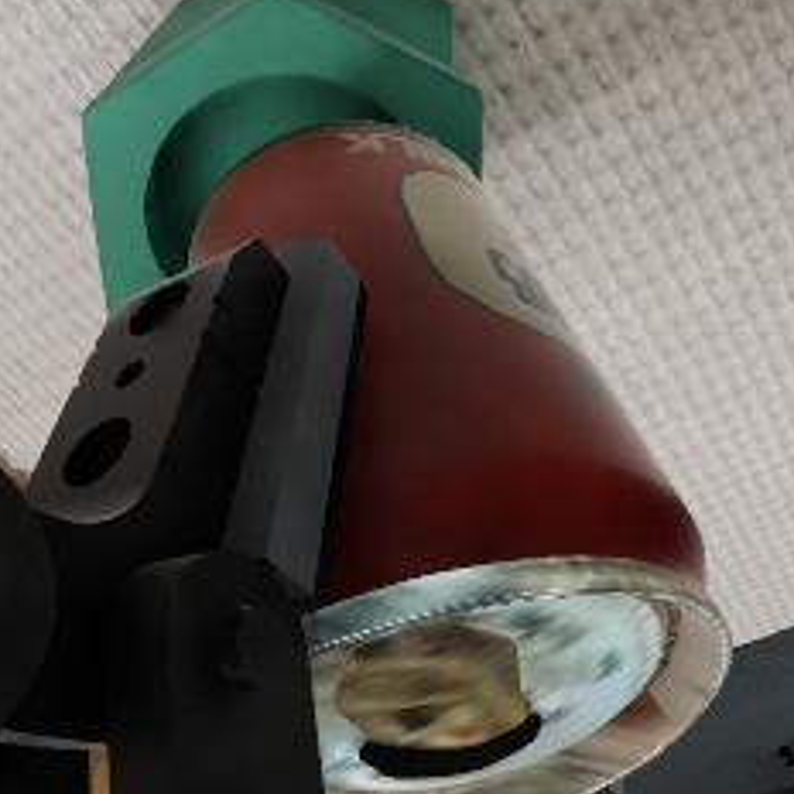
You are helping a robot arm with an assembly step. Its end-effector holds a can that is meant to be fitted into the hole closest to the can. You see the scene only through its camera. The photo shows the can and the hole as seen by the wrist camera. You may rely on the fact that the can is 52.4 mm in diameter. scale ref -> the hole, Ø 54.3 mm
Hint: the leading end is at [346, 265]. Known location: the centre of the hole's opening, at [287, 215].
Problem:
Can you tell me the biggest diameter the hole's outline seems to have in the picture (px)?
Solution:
286

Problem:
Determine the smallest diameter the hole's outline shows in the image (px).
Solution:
267

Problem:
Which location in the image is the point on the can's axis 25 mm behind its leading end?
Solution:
[367, 351]

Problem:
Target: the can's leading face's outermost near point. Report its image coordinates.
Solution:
[329, 120]

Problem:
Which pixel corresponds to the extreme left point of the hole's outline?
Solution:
[146, 232]

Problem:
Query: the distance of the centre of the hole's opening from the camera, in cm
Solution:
15.6 cm

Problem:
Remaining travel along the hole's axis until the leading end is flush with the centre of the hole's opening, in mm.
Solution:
19 mm

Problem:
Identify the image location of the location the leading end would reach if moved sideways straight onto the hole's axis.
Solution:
[290, 255]

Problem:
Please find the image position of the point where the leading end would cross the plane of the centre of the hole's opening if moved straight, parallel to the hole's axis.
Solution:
[337, 224]

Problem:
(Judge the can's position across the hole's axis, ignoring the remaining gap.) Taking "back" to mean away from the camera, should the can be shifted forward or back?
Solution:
forward

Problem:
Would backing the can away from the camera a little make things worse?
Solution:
Yes

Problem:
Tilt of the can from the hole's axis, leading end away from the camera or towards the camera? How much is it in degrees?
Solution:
6 deg towards

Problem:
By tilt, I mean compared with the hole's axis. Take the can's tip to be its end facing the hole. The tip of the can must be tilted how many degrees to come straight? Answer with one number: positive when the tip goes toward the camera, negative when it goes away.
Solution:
-6°

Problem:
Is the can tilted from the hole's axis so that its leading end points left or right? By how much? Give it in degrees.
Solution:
1 deg left

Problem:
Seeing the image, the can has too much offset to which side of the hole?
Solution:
The right
